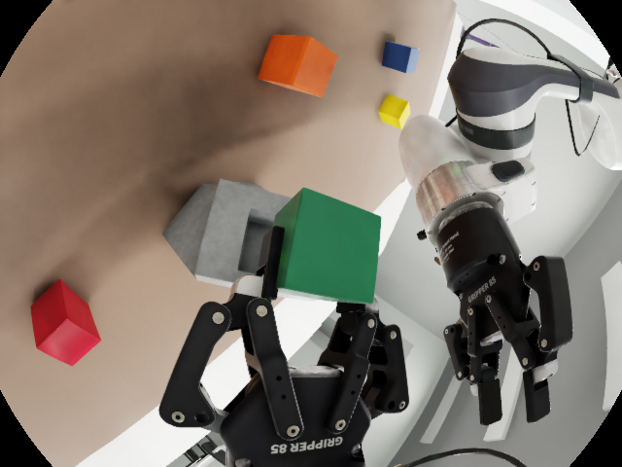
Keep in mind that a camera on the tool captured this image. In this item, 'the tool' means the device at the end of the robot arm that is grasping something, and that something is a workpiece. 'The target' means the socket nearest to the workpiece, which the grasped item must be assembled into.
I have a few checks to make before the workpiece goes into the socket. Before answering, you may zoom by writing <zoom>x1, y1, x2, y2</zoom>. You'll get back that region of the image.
<zoom>170, 130, 390, 350</zoom>
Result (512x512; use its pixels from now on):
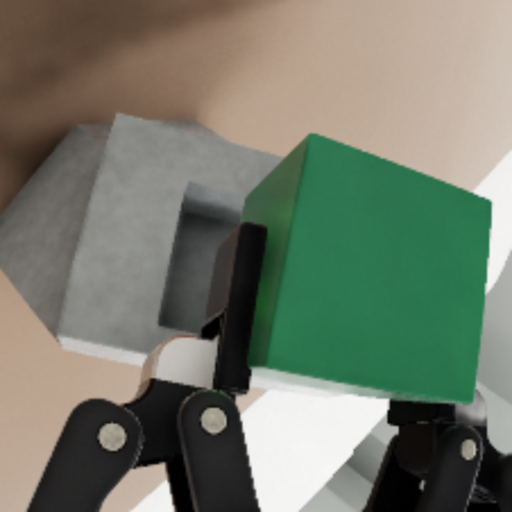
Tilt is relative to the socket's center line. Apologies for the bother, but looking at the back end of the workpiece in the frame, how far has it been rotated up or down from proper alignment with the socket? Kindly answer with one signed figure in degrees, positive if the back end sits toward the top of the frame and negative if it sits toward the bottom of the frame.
-6.0°
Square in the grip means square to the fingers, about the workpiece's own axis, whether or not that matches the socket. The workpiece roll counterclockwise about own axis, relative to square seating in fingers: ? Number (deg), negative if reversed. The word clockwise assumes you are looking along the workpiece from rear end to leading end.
-1.0
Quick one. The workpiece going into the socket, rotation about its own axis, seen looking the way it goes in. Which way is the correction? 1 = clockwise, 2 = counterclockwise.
2
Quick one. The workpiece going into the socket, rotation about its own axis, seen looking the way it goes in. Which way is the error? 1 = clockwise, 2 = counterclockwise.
1
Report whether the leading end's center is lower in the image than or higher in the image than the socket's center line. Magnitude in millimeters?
Lower, 16.5 mm
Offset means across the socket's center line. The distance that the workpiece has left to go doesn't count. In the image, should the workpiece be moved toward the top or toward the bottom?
Top
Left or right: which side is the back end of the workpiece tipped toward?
Right
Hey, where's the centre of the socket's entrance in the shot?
x=246, y=267
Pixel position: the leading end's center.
x=308, y=299
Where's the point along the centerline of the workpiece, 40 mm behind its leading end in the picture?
x=378, y=278
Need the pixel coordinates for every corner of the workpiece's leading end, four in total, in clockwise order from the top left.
x=245, y=195, x=393, y=241, x=370, y=398, x=208, y=367
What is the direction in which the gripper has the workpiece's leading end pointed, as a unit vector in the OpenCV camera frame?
[-0.41, 0.21, 0.89]
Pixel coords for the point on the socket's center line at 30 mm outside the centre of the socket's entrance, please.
x=272, y=238
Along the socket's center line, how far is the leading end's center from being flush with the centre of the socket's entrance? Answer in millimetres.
29.1 mm
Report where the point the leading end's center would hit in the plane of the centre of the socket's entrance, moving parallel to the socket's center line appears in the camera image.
x=277, y=319
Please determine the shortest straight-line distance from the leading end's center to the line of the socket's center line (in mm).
20.0 mm
